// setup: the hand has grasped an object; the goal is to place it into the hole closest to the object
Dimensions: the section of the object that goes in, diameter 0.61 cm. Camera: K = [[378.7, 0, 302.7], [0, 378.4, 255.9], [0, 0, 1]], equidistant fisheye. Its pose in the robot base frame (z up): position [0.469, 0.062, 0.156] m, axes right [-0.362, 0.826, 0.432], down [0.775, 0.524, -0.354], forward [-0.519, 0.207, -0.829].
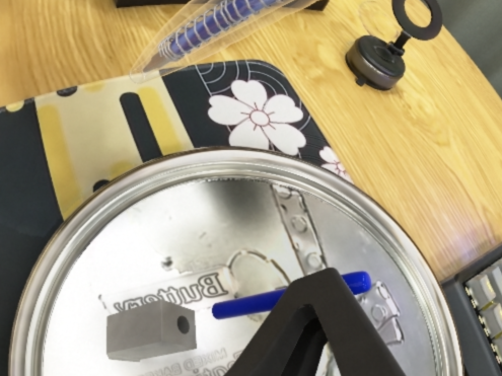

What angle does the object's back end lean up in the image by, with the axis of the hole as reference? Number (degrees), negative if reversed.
-3
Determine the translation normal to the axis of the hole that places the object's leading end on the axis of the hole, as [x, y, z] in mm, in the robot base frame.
[-0.9, 2.7, -2.3]
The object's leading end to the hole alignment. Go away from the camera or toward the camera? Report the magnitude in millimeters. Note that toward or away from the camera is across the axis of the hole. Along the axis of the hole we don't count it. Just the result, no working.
Away, 3 mm
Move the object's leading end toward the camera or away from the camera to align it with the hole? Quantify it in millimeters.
Away, 3 mm
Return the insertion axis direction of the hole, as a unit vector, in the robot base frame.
[0.38, -0.53, -0.76]
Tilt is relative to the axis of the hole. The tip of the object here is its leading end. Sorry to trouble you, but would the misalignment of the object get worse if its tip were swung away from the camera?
Yes
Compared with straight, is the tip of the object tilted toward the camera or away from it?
The tip is tilted 9° away from the camera.
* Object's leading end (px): [217, 311]
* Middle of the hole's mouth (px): [183, 324]
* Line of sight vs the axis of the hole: 51 deg
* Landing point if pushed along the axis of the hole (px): [177, 322]
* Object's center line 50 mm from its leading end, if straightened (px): [354, 273]
